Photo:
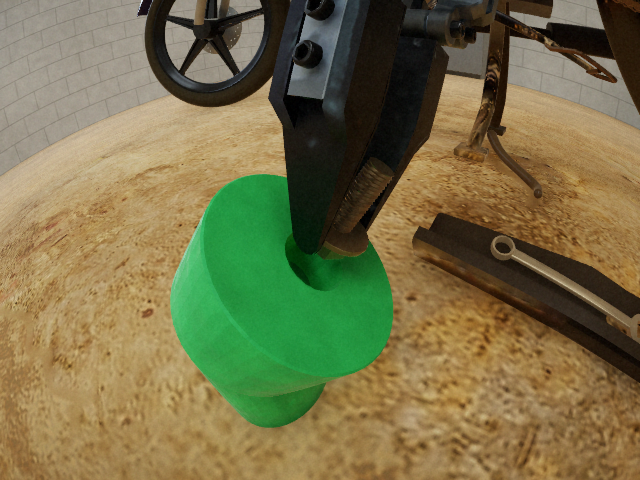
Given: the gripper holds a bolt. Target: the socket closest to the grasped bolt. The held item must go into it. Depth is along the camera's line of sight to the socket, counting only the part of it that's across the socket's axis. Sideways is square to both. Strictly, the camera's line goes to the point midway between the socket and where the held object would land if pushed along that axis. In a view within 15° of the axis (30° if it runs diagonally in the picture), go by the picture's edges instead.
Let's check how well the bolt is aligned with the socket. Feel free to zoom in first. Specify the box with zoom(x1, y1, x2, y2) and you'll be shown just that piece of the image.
zoom(250, 150, 440, 340)
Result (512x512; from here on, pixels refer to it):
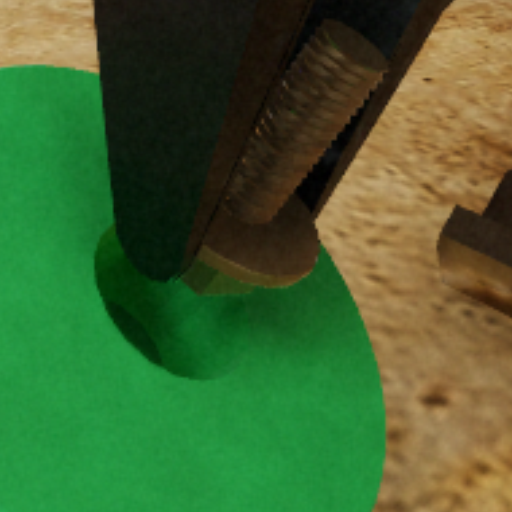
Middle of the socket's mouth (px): x=175, y=294
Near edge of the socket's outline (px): x=125, y=339
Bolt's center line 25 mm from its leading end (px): x=339, y=67
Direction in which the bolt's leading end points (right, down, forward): [-0.48, 0.65, 0.59]
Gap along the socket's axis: 6.6 mm
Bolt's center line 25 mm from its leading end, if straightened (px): x=372, y=97
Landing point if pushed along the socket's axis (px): x=163, y=285
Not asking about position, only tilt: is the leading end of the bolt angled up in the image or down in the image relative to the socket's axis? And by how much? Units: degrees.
Down, 9°
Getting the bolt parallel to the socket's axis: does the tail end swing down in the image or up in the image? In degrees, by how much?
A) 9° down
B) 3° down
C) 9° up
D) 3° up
A
